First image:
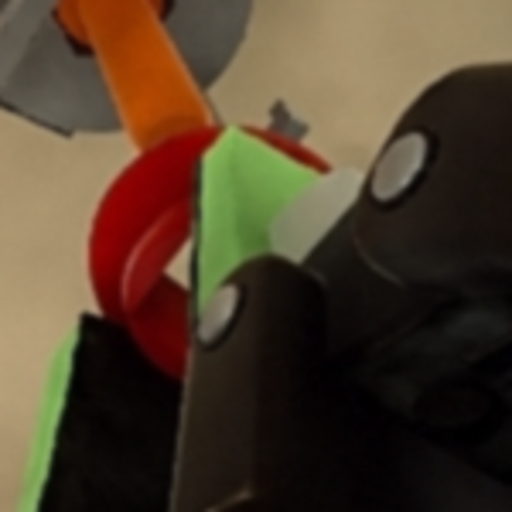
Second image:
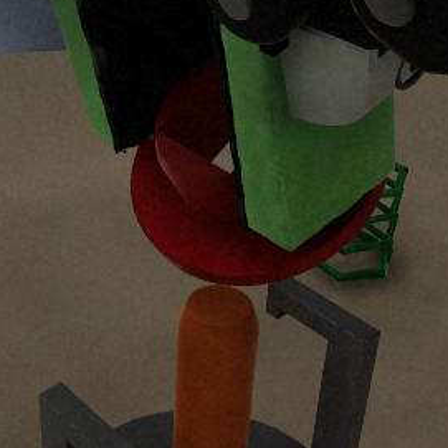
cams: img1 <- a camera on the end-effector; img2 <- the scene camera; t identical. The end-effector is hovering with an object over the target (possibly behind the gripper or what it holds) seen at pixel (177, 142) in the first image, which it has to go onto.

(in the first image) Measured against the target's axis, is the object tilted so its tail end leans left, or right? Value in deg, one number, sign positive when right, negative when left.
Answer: -19

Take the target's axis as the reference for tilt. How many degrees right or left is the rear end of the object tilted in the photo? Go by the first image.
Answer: 19° left.

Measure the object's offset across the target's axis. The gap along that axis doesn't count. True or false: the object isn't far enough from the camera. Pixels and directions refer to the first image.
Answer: False

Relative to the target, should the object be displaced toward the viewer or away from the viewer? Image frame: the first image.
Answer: Toward the viewer

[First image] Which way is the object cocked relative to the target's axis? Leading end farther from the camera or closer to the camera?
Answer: farther

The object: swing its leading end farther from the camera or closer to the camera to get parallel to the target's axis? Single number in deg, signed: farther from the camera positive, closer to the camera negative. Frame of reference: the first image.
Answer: -28
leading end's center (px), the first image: (233, 263)
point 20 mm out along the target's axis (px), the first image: (210, 213)
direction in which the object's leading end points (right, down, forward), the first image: [0.15, -0.30, 0.94]
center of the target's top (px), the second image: (219, 304)
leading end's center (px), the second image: (258, 170)
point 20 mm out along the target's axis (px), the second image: (226, 206)
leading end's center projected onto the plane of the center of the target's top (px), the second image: (245, 302)
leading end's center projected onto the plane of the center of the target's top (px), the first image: (186, 163)

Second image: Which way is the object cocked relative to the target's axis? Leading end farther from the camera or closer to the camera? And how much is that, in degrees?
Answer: farther, 27°

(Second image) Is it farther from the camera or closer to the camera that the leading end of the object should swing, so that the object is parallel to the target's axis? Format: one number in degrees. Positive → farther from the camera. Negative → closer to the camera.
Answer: -27
